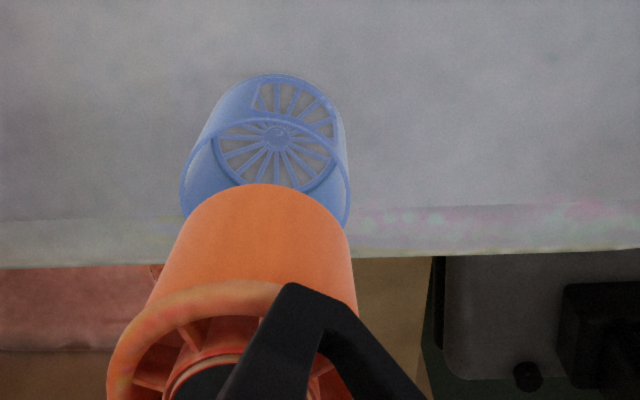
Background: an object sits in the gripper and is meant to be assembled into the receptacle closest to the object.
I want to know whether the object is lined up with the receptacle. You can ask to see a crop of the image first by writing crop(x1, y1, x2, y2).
crop(40, 30, 390, 380)
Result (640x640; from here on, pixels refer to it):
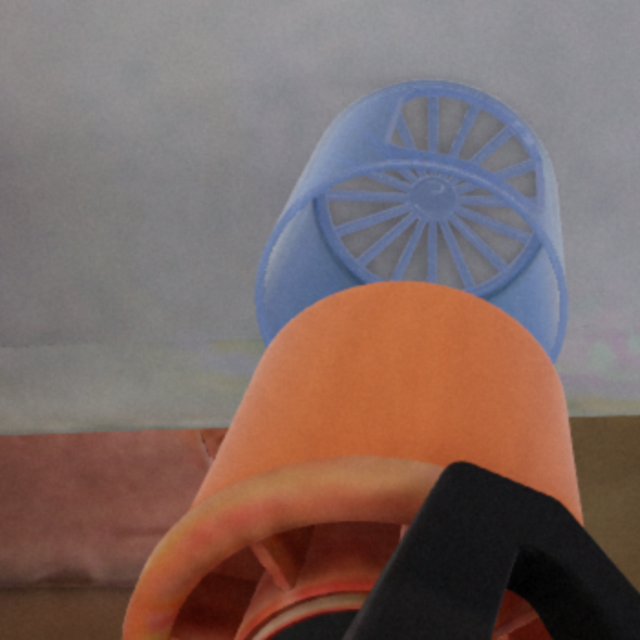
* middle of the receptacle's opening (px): (411, 309)
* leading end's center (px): (408, 421)
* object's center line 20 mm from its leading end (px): (397, 499)
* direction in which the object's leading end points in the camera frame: [0.00, -0.47, 0.88]
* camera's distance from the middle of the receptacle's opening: 21.5 cm
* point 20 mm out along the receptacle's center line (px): (400, 364)
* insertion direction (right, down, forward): [0.01, -0.46, 0.89]
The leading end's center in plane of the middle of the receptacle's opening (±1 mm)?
no
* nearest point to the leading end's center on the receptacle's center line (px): (393, 404)
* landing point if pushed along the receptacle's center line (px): (425, 324)
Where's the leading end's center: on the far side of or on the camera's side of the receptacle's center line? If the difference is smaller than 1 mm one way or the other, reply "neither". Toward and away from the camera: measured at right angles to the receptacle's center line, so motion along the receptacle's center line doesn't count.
far side
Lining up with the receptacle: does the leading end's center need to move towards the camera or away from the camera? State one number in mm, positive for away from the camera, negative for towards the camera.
-3
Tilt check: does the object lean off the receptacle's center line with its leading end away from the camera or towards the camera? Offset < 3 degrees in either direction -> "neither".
neither
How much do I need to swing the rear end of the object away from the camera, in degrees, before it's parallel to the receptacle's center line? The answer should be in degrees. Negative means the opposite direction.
-1
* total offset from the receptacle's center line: 4 mm
